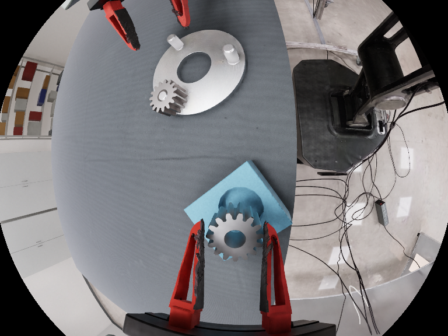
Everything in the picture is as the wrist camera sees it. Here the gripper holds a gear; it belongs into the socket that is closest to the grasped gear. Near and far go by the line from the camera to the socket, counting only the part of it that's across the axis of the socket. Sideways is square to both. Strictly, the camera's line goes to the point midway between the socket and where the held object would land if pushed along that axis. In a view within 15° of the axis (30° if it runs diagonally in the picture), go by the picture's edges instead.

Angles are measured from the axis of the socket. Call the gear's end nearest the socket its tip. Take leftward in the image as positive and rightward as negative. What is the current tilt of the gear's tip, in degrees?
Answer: 10°

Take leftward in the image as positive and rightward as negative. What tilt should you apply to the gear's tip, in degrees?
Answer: -10°

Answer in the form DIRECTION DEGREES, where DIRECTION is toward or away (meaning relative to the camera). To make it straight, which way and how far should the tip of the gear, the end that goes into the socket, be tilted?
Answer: toward 4

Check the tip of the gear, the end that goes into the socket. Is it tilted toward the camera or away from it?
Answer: Away from it

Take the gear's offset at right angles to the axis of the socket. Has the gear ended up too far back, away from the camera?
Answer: Yes

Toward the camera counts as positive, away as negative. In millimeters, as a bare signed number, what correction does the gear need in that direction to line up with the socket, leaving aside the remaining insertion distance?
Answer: 8
